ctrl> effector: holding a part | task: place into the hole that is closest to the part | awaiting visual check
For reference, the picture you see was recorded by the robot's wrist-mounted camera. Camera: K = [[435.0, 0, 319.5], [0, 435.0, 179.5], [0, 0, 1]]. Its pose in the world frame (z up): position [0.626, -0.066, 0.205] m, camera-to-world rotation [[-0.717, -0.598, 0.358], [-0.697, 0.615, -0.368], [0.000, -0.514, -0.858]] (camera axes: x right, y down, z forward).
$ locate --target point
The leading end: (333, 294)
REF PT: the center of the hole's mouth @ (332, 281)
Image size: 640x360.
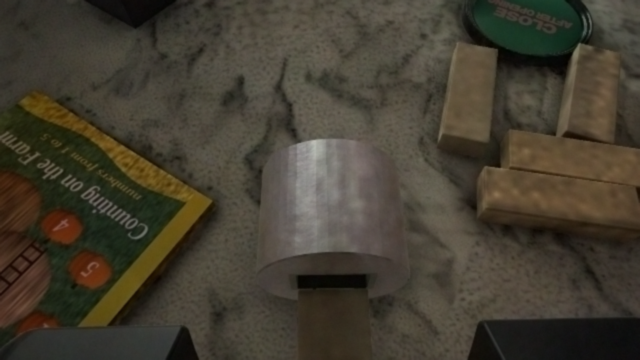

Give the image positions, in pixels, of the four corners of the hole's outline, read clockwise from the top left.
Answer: (295, 275), (371, 274), (367, 287), (297, 288)
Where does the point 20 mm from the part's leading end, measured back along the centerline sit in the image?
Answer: (334, 350)
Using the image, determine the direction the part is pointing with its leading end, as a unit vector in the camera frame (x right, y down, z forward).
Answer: [-0.01, -0.85, 0.52]
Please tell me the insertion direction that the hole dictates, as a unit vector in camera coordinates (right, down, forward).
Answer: [-0.01, -0.86, 0.51]
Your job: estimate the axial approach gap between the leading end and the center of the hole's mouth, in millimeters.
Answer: 3.9 mm
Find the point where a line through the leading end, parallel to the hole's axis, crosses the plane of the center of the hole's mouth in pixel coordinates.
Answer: (332, 284)
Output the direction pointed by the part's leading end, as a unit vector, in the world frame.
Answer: [0.71, -0.71, -0.01]
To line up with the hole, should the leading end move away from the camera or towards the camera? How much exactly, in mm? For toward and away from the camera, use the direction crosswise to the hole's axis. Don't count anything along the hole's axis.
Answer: towards, 2.7 mm
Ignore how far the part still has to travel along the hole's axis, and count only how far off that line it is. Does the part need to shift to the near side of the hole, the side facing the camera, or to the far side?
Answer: near
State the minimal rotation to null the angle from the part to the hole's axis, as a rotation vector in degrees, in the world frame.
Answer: [-1, -1, 0]
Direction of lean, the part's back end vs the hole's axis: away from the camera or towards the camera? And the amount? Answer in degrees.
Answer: towards, 1°
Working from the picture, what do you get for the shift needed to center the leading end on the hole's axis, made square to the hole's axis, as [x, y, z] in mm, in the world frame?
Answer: [0.1, 0.1, 2.7]
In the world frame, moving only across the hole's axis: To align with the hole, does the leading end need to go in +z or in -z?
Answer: +z
